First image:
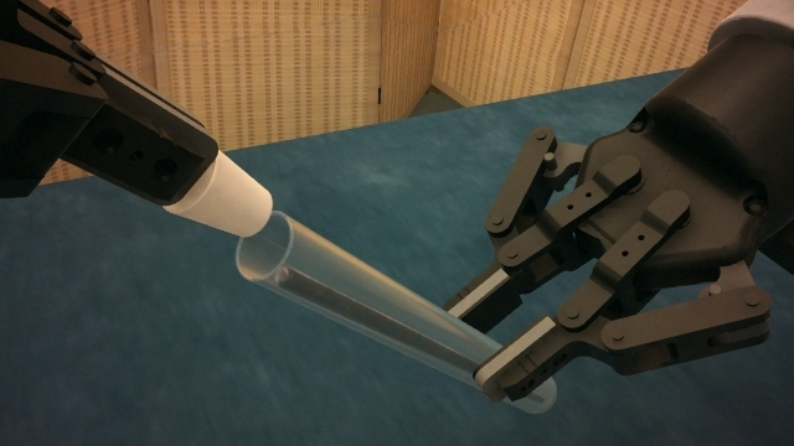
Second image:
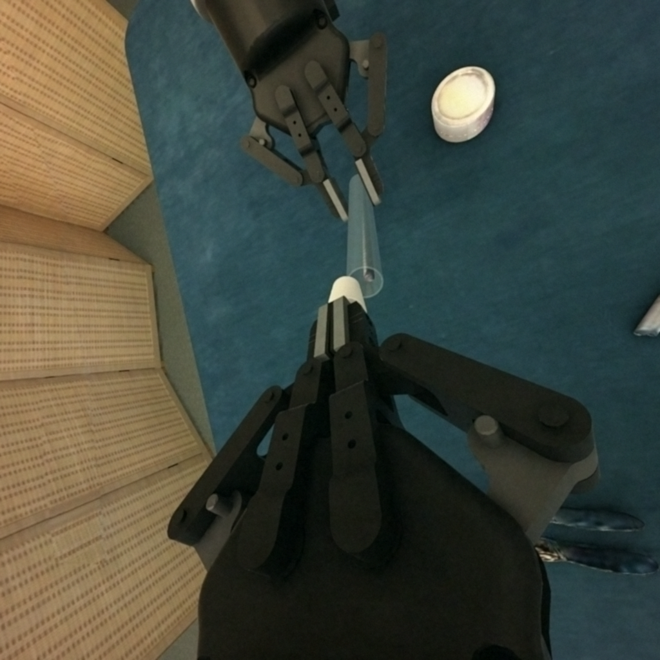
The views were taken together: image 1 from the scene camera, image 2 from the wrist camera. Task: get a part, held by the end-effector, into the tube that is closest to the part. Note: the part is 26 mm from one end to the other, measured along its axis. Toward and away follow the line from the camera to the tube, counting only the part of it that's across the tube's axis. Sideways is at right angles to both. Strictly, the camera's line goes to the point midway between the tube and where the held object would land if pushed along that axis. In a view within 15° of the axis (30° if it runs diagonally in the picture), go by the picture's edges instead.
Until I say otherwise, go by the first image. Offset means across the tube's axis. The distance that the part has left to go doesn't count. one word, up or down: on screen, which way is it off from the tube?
up

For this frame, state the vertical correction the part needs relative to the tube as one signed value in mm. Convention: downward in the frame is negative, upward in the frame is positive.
-6.4 mm

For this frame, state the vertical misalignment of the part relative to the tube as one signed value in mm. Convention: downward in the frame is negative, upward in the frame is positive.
+6.4 mm

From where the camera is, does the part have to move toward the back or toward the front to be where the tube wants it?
front

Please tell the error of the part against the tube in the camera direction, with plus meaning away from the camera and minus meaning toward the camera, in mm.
+8.5 mm

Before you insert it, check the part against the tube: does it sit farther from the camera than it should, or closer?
Farther
